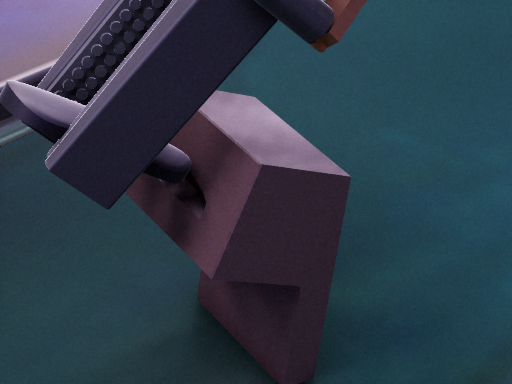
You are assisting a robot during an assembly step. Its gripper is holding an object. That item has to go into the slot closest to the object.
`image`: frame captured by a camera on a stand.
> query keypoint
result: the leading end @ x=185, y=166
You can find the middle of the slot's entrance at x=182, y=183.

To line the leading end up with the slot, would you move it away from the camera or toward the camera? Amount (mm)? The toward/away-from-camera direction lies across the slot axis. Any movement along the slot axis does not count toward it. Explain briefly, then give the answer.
Leading end at x=185, y=166, slot at x=182, y=183
Gap along the axis ≈ 1.1 mm
Pushed straight in, it lands at x=188, y=166
Its miss has a component of 4.1 px toward the camera
Scale that way ≈ 2.25 px/mm
Offset = 4.1 / 2.25 = 1.8 mm
Final answer: 1.8 mm away
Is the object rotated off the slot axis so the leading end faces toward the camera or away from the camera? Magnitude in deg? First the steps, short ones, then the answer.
If it were straight, the object would be seen about 52° from end-on
It's seen about 63° from end-on
Its tail end leans 63 - 52 = 11° away from the camera, so its leading end points toward the camera
Final answer: 11° toward
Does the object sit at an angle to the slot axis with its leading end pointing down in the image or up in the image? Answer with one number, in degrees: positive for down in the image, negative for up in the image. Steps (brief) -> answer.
Leading end at x=185, y=166
50 mm back along its center line: x=27, y=101
If it were straight, that would be at x=33, y=145
The difference has a component of 43.6 px up in the image
At about 3.87 px/mm, that's 43.6 / 3.87 = 11.3 mm
Its tail end leans asin(11.3 / 50) = 13° that way, so its leading end points down in the image
Final answer: 13
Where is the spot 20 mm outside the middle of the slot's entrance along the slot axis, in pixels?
x=124, y=176
